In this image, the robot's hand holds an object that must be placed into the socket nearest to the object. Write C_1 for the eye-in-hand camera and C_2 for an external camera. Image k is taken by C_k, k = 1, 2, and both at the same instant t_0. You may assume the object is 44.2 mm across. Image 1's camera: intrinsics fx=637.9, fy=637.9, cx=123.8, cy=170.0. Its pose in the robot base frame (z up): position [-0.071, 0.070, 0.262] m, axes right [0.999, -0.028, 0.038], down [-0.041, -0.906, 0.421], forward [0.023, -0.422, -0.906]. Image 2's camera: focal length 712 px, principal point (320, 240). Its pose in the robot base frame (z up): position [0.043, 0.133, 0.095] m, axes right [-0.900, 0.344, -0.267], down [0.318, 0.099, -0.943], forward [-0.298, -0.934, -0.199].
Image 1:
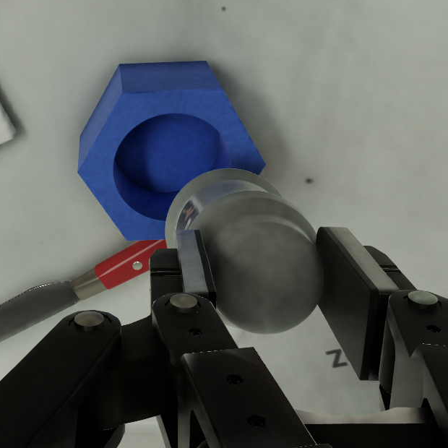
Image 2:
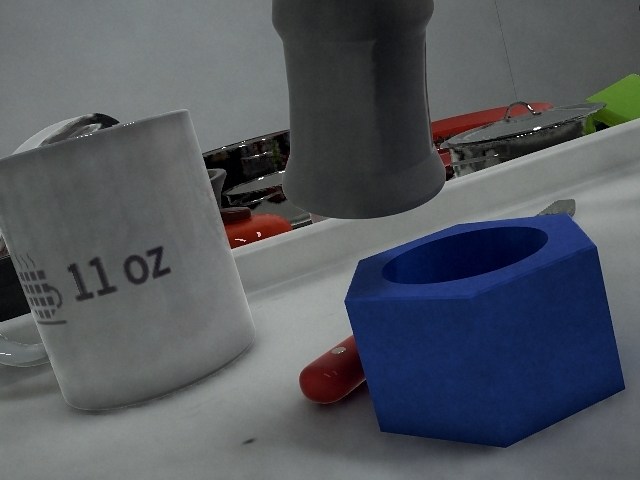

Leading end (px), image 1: (227, 230)
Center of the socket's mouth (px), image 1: (172, 169)
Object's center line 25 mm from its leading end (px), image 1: (239, 244)
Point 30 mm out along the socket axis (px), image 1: (181, 206)
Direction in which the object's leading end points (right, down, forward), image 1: [0.02, -0.08, 1.00]
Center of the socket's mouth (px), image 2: (462, 253)
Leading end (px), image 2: (363, 182)
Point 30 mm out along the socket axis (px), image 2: (436, 145)
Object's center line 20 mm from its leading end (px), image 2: (358, 112)
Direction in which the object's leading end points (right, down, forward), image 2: [0.09, 0.86, 0.49]
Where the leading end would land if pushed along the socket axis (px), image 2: (386, 267)
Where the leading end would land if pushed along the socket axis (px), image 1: (215, 198)
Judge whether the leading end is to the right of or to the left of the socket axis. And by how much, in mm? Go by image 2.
21 mm left
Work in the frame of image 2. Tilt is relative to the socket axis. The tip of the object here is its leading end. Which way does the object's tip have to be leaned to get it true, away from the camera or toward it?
Toward
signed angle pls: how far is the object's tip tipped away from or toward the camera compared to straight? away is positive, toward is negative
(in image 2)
+17°
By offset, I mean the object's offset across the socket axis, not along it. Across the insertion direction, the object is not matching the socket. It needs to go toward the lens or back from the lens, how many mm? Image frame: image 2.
Toward the lens, 4 mm.
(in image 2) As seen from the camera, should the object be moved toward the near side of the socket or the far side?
near
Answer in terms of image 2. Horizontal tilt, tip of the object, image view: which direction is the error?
Left
